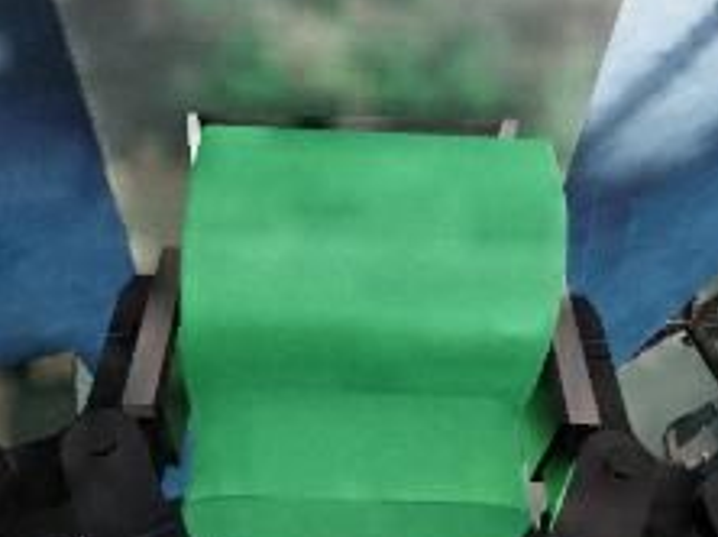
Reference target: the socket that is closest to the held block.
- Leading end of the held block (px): [360, 244]
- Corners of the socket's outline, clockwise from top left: [171, 113], [519, 119], [471, 313], [212, 311]
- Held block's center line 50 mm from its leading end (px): [359, 455]
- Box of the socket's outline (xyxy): [171, 113, 519, 313]
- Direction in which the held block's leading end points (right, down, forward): [0.01, -0.76, 0.65]
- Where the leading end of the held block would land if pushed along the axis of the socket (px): [360, 214]
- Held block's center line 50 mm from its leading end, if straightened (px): [364, 455]
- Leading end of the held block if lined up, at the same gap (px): [344, 258]

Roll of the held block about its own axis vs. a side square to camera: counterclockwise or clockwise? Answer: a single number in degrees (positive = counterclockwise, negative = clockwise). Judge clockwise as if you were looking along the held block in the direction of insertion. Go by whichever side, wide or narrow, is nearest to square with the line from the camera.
-3

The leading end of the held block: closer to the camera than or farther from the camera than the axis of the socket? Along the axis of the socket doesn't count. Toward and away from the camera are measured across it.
Closer

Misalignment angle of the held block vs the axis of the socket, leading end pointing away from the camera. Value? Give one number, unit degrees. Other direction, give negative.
0

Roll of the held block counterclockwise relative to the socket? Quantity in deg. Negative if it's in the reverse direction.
-1
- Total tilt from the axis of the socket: 1 deg
